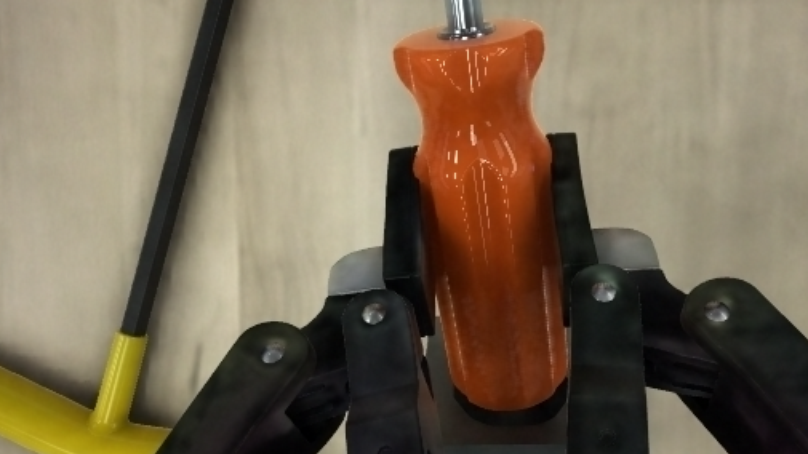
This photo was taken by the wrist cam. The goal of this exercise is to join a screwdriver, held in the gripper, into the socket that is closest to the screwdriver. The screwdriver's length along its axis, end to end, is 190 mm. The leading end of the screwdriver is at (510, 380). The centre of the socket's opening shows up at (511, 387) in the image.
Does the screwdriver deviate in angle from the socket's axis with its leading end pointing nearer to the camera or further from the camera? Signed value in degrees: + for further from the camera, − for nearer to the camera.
1
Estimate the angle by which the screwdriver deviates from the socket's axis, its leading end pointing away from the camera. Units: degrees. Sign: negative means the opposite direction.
1
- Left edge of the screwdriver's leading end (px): (459, 384)
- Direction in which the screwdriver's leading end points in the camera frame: [0.12, 0.86, 0.50]
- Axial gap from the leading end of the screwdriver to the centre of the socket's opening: 0.23 cm
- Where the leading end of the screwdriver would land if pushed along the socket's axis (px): (510, 387)
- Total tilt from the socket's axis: 6°
